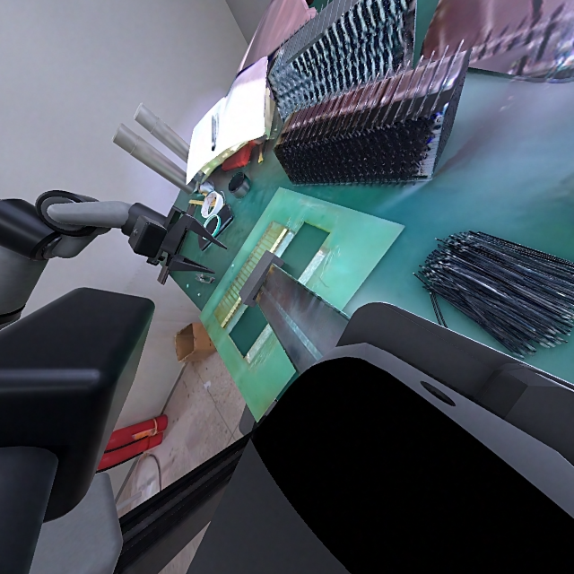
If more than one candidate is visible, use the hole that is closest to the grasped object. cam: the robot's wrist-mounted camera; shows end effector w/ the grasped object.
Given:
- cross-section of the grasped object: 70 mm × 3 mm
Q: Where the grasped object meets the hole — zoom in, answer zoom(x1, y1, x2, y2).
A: zoom(190, 210, 360, 380)
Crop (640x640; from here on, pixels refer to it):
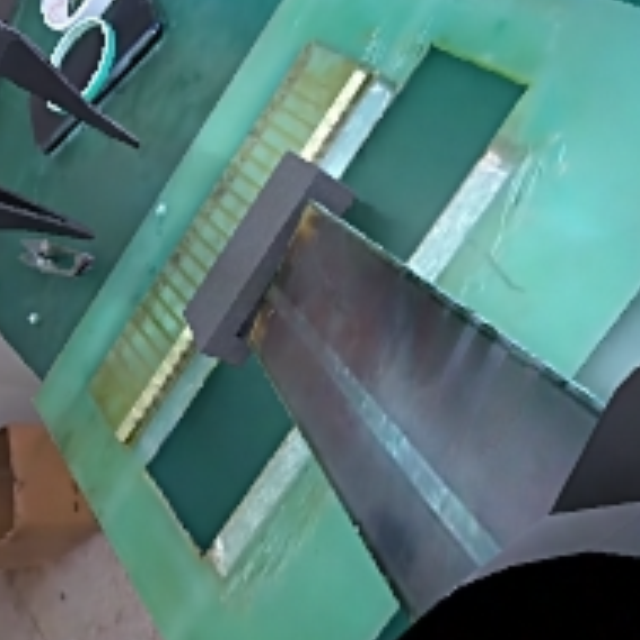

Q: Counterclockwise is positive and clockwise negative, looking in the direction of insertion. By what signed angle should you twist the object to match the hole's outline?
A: -10°

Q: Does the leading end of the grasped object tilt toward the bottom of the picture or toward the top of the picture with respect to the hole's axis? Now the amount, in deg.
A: down, 1°

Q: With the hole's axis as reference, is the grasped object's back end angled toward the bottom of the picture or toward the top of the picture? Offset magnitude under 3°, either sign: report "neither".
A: neither

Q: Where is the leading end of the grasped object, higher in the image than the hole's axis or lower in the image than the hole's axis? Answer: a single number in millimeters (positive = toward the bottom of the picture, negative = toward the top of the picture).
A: -1.7
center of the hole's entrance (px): [279, 273]
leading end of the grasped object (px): [280, 272]
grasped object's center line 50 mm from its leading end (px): [317, 315]
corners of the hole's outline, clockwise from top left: [319, 205], [326, 209], [241, 340], [233, 337]
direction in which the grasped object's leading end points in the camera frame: [-0.40, -0.35, 0.85]

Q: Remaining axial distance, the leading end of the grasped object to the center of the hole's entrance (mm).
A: Hard to tell from this far: probably 0 to 23 mm. A closer look would help.
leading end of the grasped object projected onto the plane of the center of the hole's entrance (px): [278, 270]
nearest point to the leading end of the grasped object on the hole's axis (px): [281, 276]
